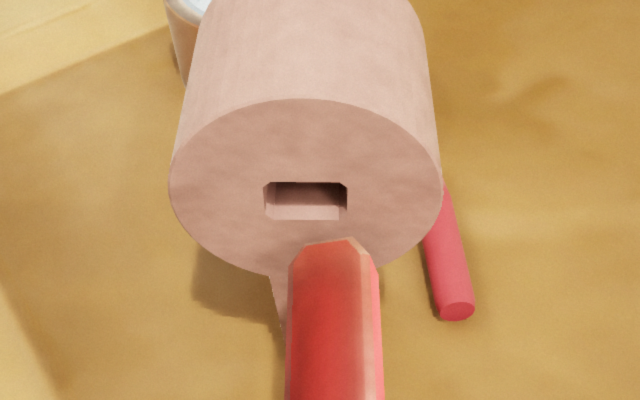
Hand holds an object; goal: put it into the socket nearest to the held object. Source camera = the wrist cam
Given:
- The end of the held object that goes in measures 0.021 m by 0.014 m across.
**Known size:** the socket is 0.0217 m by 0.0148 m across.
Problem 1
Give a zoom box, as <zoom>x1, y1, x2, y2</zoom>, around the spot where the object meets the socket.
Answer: <zoom>230, 30, 600, 400</zoom>
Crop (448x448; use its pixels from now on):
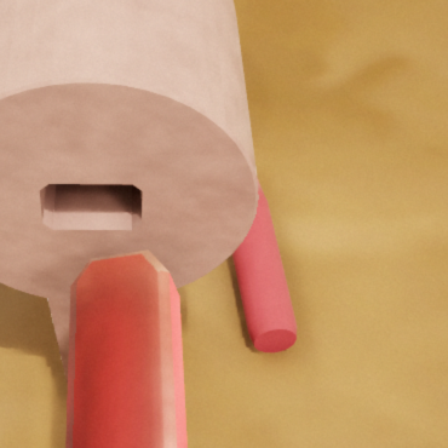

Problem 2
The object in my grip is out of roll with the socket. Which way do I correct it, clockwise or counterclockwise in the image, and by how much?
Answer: Clockwise, by 15°.

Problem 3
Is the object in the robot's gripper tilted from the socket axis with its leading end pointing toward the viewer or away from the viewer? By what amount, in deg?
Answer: 6° toward

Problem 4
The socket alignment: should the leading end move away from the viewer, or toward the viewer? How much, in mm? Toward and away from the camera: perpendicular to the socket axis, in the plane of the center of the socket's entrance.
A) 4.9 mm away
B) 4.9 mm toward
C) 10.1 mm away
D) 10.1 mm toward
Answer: B

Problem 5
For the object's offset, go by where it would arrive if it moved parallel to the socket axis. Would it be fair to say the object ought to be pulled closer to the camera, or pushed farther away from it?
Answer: pulled

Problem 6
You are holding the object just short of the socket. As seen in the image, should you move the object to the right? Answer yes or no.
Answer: No

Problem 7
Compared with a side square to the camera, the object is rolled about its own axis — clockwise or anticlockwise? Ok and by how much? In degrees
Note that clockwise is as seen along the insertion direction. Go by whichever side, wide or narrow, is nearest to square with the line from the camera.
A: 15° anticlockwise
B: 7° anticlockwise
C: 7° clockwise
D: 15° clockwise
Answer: A

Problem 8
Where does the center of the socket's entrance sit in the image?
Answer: [91, 207]

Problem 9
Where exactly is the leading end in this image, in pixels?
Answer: [125, 266]

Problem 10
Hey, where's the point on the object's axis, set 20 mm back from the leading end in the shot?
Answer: [125, 352]

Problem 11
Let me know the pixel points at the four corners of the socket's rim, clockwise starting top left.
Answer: [38, 183], [142, 184], [141, 230], [43, 229]

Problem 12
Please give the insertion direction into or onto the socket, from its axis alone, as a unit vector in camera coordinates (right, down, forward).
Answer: [0.02, -0.75, 0.67]

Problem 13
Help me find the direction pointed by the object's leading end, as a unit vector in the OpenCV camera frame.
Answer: [0.01, -0.81, 0.59]

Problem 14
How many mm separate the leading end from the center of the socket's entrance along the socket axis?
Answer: 12.0 mm

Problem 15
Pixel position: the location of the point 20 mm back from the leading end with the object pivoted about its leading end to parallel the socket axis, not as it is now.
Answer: [125, 347]

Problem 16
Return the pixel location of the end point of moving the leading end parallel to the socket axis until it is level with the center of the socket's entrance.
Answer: [125, 223]
